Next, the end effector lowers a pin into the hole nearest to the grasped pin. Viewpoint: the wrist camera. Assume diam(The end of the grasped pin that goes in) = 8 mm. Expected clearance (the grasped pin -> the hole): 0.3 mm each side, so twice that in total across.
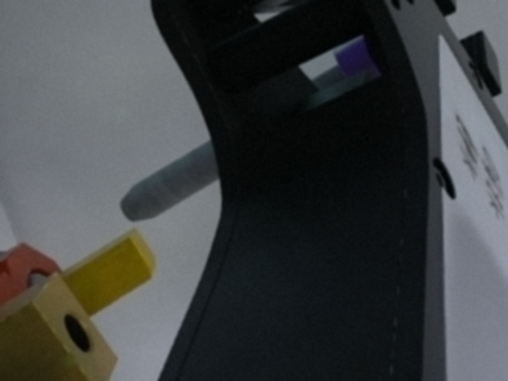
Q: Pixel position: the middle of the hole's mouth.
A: [78, 332]

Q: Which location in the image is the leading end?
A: [126, 211]

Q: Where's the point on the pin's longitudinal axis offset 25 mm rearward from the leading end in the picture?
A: [235, 146]

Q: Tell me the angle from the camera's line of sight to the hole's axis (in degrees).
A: 70.8

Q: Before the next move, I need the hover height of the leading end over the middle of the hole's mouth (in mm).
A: 21.6

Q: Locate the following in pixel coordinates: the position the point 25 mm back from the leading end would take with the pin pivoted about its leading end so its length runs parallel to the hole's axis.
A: [237, 144]

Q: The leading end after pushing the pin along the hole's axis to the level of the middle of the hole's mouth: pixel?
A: [24, 274]

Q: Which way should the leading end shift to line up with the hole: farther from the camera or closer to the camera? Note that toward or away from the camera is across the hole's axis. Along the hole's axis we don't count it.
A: Farther

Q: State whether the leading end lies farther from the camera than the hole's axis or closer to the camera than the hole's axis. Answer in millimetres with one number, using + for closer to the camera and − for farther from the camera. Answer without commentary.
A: 7.9

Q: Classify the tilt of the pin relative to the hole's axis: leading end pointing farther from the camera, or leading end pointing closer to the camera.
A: Farther

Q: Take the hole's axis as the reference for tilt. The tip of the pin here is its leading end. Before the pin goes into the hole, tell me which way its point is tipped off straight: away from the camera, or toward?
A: Away

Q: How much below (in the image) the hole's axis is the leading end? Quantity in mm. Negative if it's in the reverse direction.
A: -15.8

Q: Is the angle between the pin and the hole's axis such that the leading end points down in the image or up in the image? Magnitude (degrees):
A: 0.7° up
